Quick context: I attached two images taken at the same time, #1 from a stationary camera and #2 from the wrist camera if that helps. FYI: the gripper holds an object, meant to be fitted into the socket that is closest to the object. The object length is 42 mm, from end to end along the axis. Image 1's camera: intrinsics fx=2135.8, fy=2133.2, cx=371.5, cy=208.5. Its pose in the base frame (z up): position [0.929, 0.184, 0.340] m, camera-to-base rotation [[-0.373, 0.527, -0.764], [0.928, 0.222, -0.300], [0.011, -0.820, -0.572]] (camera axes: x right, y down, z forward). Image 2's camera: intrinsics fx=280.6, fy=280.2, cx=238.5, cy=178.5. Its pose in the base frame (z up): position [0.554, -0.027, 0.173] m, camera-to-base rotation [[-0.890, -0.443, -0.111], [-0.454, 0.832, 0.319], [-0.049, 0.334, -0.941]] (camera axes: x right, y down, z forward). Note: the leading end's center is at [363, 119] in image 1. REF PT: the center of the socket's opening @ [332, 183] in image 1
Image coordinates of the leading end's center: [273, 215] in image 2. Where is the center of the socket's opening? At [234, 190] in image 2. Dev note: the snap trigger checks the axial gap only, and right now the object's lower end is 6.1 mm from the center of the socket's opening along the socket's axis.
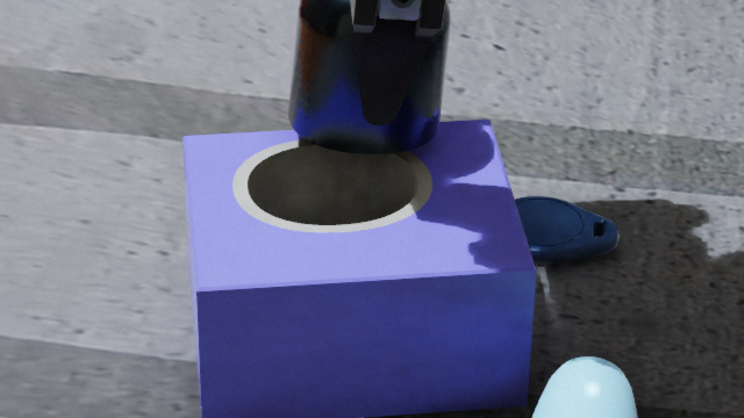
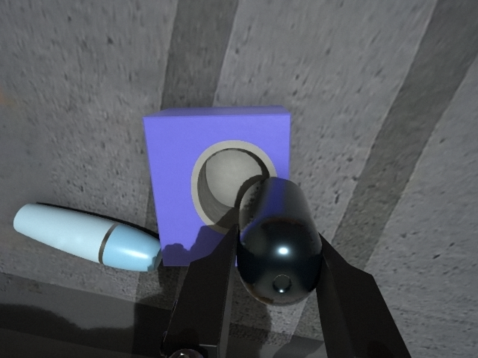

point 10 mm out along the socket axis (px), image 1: [332, 148]
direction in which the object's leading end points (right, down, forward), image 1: [-0.09, 0.82, 0.56]
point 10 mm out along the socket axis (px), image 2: [233, 199]
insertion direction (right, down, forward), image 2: [0.05, -0.33, 0.94]
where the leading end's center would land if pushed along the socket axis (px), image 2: [273, 209]
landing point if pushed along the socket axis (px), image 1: [363, 140]
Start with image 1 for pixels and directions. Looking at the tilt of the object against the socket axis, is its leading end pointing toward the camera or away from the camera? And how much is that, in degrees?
0°
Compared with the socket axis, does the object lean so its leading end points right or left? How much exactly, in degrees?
left, 5°
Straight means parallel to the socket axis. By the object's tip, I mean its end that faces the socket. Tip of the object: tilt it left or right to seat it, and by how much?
Right by 5°
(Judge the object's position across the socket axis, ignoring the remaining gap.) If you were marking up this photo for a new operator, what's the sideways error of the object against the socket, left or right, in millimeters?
Right, 7.4 mm
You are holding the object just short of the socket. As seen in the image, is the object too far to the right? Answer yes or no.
Yes
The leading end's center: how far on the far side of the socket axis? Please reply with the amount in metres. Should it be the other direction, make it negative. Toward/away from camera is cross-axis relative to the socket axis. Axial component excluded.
0.0189
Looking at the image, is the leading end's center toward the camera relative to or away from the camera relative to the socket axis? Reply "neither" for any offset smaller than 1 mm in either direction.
away
